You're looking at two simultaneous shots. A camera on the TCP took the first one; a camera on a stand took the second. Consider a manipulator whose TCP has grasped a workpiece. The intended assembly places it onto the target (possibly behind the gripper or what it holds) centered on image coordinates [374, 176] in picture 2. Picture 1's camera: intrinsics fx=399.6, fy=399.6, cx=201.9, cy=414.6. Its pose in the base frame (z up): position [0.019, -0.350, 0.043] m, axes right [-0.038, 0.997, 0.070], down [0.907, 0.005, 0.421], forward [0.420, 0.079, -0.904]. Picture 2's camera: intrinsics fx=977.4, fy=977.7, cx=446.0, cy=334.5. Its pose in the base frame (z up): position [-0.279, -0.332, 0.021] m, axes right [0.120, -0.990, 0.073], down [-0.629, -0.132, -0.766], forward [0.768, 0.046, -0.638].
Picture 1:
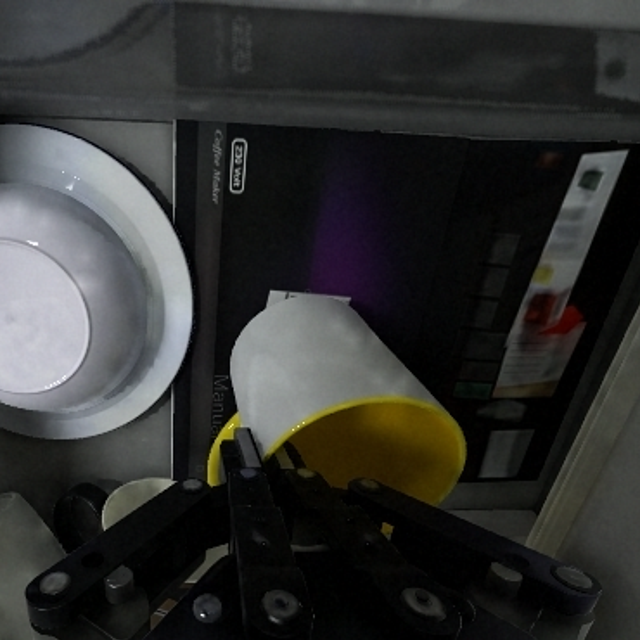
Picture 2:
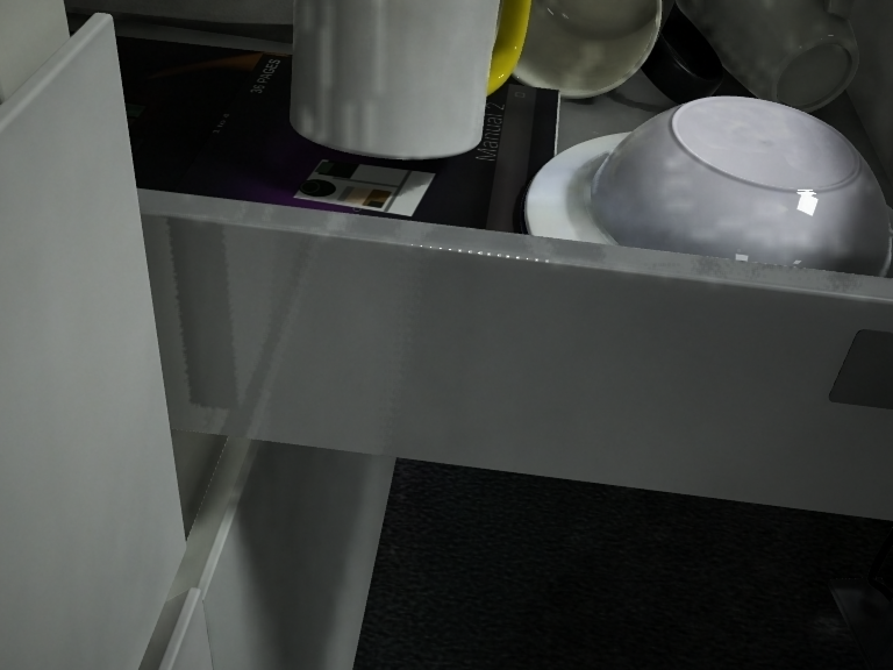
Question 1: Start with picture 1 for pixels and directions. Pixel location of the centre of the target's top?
(297, 336)
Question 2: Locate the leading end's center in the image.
(298, 361)
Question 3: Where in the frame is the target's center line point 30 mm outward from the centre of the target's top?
(313, 349)
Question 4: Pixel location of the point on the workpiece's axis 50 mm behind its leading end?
(323, 412)
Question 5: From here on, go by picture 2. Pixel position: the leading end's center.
(386, 130)
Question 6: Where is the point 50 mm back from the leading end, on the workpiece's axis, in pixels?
(396, 7)
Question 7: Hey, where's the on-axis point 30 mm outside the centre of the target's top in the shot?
(376, 111)
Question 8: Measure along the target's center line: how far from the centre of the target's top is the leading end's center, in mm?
16.5 mm
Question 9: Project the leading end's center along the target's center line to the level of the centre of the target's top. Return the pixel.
(384, 165)
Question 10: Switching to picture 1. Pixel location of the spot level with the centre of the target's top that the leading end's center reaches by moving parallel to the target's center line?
(290, 353)
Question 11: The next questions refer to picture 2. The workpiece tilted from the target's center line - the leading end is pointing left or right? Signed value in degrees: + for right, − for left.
-2.6
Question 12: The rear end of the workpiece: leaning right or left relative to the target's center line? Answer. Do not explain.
Right
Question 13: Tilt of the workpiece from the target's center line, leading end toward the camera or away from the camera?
Toward
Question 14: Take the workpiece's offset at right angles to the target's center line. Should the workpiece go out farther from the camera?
No
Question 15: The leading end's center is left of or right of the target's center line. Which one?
Right
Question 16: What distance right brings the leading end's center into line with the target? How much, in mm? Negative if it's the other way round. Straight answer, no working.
-4.4
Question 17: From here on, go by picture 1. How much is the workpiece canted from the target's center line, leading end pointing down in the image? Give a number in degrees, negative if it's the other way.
-12.3
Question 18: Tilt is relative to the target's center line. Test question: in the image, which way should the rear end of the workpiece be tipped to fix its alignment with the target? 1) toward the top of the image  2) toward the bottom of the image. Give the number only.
1
